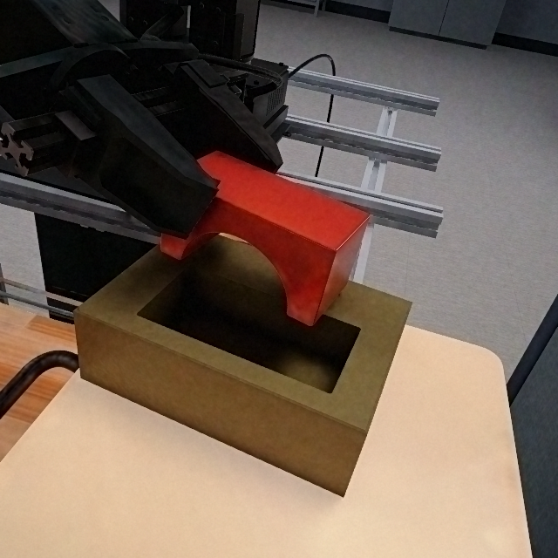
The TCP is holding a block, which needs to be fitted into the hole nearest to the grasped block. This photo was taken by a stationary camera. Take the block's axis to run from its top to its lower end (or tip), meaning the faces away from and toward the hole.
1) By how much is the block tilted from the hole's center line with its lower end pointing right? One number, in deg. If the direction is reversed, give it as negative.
-2

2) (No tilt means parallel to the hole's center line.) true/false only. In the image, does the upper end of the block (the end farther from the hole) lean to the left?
false

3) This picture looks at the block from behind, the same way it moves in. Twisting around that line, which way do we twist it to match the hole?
Counterclockwise.

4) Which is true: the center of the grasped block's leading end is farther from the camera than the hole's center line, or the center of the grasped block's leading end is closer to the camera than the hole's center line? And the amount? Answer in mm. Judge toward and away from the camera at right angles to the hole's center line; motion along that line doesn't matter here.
farther, 23.7 mm

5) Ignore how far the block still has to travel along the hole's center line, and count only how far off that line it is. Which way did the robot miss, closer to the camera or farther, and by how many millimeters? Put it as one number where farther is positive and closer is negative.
+23.7 mm
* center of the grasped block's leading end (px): [253, 269]
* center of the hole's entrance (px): [251, 321]
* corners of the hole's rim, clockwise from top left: [135, 314], [189, 264], [361, 328], [331, 394]
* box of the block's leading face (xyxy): [159, 220, 346, 328]
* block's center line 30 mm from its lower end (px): [268, 193]
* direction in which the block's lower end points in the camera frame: [-0.18, 0.79, 0.59]
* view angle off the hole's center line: 50 degrees
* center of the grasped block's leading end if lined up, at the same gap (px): [253, 312]
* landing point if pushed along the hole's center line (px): [252, 278]
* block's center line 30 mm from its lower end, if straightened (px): [264, 192]
